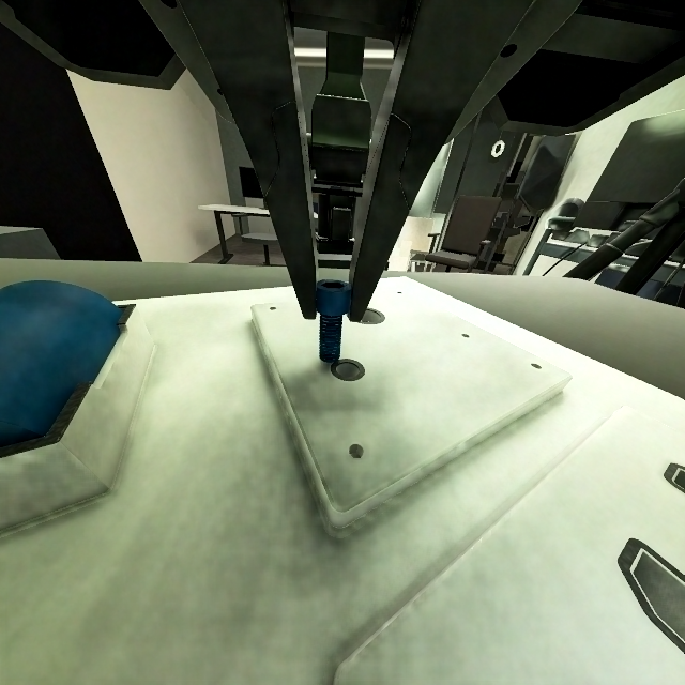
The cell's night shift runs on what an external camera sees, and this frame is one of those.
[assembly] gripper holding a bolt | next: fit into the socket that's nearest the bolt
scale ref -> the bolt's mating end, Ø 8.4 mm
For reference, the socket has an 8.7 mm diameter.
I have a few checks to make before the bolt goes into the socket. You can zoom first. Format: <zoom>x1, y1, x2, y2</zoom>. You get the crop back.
<zoom>270, 280, 410, 420</zoom>
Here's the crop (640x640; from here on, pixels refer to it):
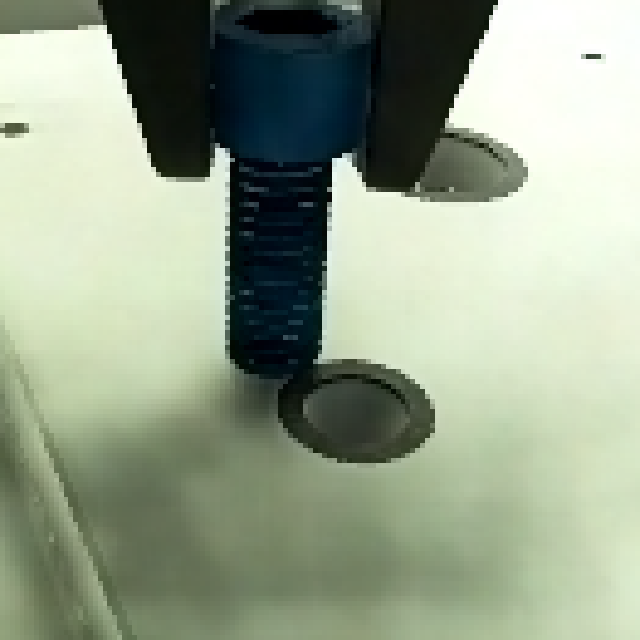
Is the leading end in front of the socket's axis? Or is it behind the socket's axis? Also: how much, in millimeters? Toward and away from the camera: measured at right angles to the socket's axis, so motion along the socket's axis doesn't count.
5.6 mm behind
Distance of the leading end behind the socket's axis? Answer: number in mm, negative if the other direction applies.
5.6
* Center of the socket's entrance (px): (356, 407)
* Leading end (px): (273, 352)
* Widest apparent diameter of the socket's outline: 107 px
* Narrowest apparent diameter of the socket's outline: 69 px
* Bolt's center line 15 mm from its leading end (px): (282, 196)
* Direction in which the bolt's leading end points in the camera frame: [-0.08, 0.85, 0.53]
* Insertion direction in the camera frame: [-0.08, 0.84, 0.54]
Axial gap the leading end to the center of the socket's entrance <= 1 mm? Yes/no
Yes
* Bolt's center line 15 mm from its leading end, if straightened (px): (282, 198)
